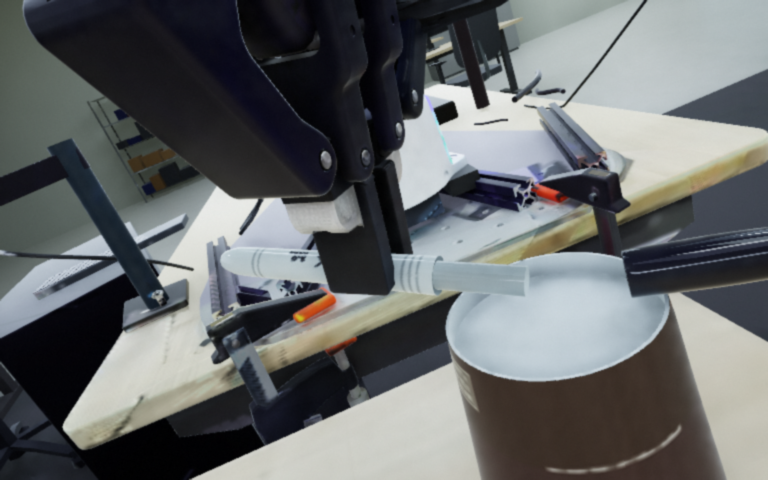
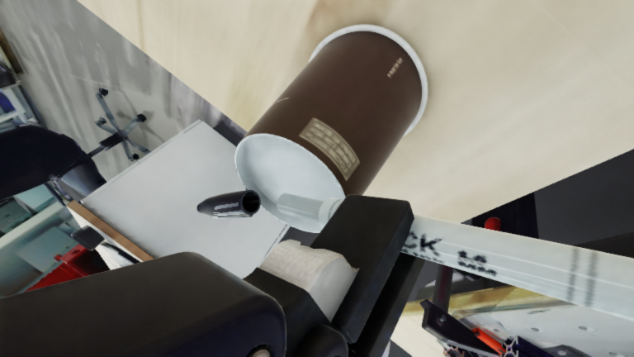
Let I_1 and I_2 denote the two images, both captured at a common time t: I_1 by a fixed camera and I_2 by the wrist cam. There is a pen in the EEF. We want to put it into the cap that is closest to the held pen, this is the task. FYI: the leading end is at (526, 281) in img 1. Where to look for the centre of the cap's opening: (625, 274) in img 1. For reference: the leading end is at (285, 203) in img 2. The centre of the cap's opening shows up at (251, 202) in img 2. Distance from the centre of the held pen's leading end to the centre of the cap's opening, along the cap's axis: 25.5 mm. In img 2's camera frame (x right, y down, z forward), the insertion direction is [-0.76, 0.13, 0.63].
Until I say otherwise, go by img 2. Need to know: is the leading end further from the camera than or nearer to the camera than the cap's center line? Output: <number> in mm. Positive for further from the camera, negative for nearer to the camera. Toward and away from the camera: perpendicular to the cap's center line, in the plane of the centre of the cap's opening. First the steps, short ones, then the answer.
Img 2: leading end at (285, 203), cap at (251, 202)
Img 1: leading end at (526, 281), cap at (625, 274)
Let g be the gap along the axis, d the offset away from img 2's camera, and s the offset downward in img 2
s ≈ 2.1 mm
In img 2 it looks 14.5 mm out along the axis: 0.59 g + 0.8 d - 0.01 s = 14.5
In img 1 it looks 25.5 mm out along the axis: 1.0 g + 0.01 d = 25.5
Solving: g = 25.5 mm, d = -0.7 mm
So: -0.7
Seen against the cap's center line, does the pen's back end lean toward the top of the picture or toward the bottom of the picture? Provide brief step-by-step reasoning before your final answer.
Leading end at (285, 203)
50 mm back along its center line: (385, 228)
If it were straight, that would be at (391, 192)
The difference has a component of 34.1 px toward the bottom of the picture
At about 3.17 px/mm, that's 34.1 / 3.17 = 10.8 mm
Its back end leans asin(10.8 / 50) = 12° that way, so its leading end points toward the top of the picture
So: Down
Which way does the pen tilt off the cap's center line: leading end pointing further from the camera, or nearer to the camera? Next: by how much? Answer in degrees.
Further, 5°
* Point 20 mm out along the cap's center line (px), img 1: (548, 286)
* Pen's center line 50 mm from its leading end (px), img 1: (371, 270)
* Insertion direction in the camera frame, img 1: [0.89, -0.19, -0.42]
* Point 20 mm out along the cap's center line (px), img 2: (277, 199)
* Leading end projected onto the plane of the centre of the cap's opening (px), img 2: (250, 206)
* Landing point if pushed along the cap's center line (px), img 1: (624, 266)
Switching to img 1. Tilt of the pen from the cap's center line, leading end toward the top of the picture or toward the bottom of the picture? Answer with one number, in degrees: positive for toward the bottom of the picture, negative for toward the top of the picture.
13
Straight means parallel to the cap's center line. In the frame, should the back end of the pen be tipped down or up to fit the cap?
down
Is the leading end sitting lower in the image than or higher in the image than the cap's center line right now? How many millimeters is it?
Higher, 2.2 mm
